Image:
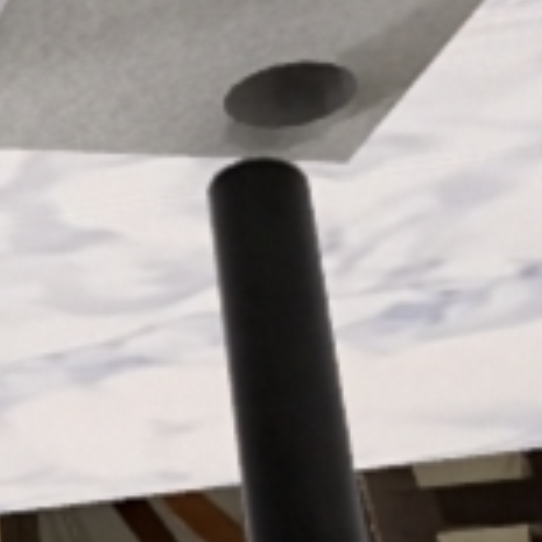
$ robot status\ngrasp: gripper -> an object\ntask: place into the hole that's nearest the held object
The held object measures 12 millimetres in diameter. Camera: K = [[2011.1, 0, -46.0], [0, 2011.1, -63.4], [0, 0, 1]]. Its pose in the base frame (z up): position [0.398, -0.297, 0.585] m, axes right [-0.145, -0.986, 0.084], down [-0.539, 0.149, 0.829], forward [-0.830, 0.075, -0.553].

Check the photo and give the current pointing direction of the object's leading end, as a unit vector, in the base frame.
[-0.13, -0.05, -0.99]

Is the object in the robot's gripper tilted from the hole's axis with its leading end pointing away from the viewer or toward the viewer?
Away

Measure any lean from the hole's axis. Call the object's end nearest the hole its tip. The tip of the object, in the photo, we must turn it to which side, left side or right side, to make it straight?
left

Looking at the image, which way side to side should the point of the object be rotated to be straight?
Left

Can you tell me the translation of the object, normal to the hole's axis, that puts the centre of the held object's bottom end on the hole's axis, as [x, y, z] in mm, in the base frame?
[8.5, -5.2, 0.0]

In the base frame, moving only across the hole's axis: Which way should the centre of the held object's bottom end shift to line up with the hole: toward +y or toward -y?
-y

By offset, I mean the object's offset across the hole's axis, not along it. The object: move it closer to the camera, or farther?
Closer

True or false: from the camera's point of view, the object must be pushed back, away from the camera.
False

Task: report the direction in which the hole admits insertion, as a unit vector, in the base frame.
[0.00, 0.00, -1.00]

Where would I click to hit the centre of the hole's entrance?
(290, 95)

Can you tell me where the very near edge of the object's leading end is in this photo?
(251, 155)

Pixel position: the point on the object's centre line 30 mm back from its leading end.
(289, 418)

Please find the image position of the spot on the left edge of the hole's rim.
(222, 107)

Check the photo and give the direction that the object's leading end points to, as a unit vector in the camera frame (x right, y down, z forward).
[-0.02, -0.76, 0.65]

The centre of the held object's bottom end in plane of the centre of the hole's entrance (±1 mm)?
No

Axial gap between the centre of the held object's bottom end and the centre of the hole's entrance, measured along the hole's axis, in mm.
6.5 mm

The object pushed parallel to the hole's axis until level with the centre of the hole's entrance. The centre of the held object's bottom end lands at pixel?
(248, 135)
